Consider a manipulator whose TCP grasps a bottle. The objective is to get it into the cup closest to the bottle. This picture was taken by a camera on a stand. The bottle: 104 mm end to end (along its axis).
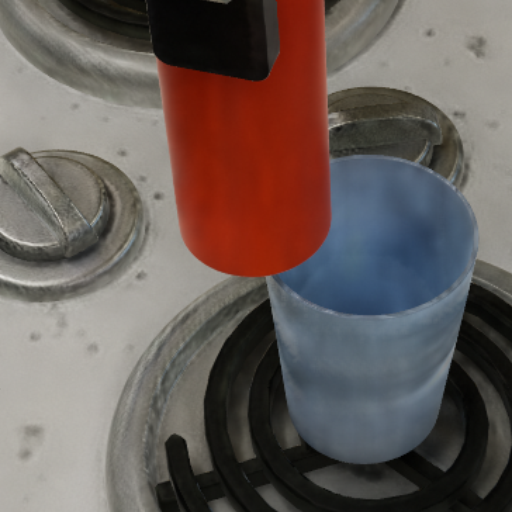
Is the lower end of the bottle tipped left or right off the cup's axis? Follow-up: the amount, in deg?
0°

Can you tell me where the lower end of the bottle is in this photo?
(255, 223)

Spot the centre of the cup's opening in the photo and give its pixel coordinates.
(369, 234)

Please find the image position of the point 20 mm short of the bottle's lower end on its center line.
(250, 158)

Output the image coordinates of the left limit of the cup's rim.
(264, 238)

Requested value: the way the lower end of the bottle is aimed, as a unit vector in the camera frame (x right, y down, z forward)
[0.03, 0.68, 0.74]

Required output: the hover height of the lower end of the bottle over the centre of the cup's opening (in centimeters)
0.50

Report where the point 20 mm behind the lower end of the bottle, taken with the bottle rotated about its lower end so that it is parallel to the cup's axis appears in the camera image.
(250, 160)

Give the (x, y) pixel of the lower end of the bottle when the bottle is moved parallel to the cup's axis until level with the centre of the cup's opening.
(256, 238)
